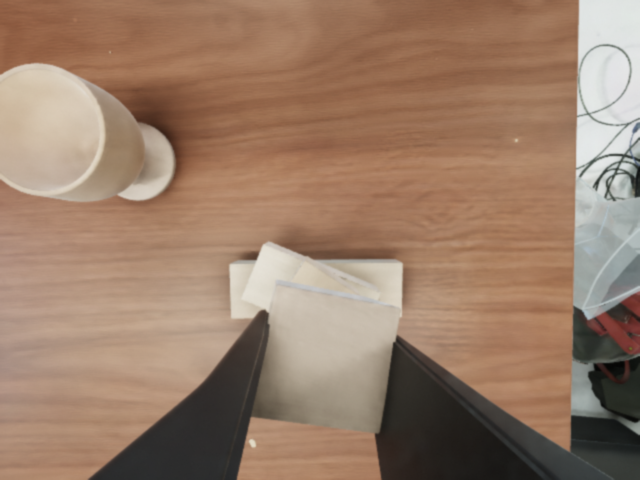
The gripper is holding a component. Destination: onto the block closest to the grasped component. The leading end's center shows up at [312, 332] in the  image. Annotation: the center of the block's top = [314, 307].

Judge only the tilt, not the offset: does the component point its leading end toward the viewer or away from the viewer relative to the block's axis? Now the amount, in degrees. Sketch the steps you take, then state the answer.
Leading end at [312, 332]
20 mm back along its center line: [322, 350]
If it were straight, that would be at [310, 362]
The difference has a component of 12.2 px toward the viewer
At about 3.87 px/mm, that's 12.2 / 3.87 = 3.2 mm
Its rear end leans asin(3.2 / 20) = 9° that way, so its leading end points away from the viewer
Answer: away, 9°
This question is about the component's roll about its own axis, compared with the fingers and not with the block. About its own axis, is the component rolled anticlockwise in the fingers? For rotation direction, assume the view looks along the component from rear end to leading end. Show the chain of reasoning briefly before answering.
Across its leading end, its midline runs from [265, 323] to [357, 340]
Square in the fingers, that would run from [265, 325] to [357, 338]
So it's rolled about 2° clockwise
Answer: no
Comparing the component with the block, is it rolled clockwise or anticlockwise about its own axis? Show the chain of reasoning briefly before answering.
Across its leading end, its midline runs from [265, 323] to [357, 340]
Matched to the block, that would run from [272, 307] to [351, 356]
So it's rolled about 21° anticlockwise
Answer: anticlockwise
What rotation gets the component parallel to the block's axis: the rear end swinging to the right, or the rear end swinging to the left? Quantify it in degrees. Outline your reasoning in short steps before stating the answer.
Leading end at [312, 332]
20 mm back along its center line: [322, 350]
If it were straight, that would be at [310, 362]
The difference has a component of 11.8 px to the right
At about 3.99 px/mm, that's 11.8 / 3.99 = 3.0 mm
Its rear end leans asin(3.0 / 20) = 9° that way, so its leading end points to the left
Answer: left, 9°
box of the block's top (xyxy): [266, 259, 362, 354]
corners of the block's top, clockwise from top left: [304, 259], [362, 297], [323, 354], [266, 317]
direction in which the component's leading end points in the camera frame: [-0.16, 0.08, 0.98]
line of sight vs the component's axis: 15°
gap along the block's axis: 28.5 mm
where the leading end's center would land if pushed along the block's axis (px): [314, 306]
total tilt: 12°
